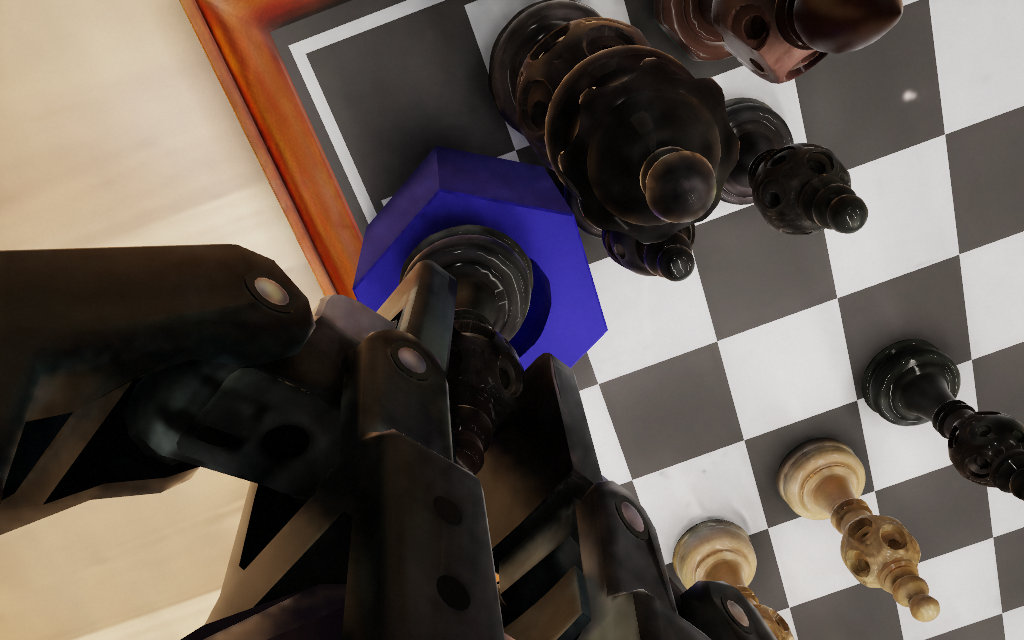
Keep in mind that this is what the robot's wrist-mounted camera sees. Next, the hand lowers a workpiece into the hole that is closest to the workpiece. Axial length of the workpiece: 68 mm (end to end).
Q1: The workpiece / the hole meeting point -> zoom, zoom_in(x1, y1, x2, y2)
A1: zoom_in(270, 110, 720, 560)
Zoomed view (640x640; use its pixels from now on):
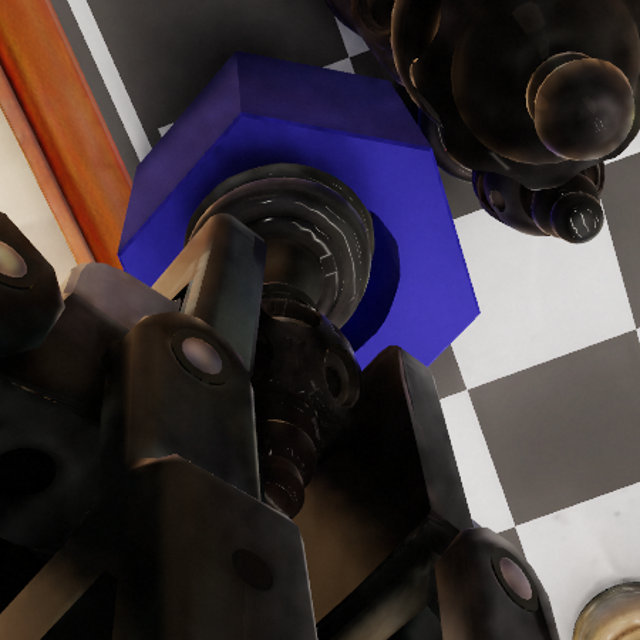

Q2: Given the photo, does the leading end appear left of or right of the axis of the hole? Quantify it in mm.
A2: left, 2.7 mm

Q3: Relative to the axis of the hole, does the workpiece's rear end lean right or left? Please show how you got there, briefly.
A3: Leading end at [281, 252]
50 mm back along its center line: [274, 412]
If it were straight, that would be at [304, 406]
The difference has a component of 30.4 px left
At about 8.63 px/mm, that's 30.4 / 8.63 = 3.5 mm
Its rear end leans asin(3.5 / 50) = 4° that way, so its leading end points right
Final answer: left

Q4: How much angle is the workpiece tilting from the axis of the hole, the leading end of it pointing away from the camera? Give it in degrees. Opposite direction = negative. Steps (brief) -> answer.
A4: If it were straight, the workpiece would be seen about 21° from end-on
It's seen about 22° from end-on
Its rear end leans 22 - 21 = 1° farther from the camera, so its leading end points closer to the camera
Final answer: -1

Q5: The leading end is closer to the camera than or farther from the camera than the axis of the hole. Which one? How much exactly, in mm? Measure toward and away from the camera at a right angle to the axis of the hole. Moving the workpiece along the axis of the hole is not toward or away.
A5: closer, 8.2 mm

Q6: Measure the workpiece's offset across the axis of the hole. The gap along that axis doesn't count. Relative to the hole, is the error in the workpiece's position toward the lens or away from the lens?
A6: Toward the lens
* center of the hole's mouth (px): [304, 286]
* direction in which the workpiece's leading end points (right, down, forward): [-0.03, -0.41, 0.91]
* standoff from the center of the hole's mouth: 4.6 mm
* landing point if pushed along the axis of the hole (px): [280, 242]
